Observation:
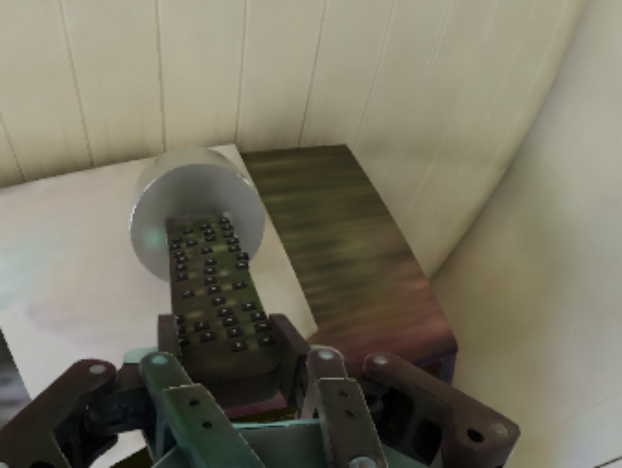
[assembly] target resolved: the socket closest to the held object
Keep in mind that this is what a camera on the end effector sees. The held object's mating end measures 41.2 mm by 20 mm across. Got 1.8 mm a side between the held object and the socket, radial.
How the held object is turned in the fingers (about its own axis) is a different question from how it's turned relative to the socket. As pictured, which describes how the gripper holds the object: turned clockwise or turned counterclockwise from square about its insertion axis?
It's held turned counterclockwise from square.
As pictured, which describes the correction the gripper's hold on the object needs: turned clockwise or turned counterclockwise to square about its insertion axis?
It needs to be turned clockwise.
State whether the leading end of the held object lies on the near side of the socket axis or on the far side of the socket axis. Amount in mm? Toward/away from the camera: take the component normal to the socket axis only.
0.1 mm to the near side
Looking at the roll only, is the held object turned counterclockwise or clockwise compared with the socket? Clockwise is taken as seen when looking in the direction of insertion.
counterclockwise
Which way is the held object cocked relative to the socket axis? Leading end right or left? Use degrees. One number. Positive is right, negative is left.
1
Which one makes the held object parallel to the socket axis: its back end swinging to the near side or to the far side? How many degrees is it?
1° to the far side
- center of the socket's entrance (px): [198, 230]
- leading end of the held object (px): [198, 231]
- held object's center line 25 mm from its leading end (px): [202, 249]
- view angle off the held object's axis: 26°
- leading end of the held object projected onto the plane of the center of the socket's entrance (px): [198, 230]
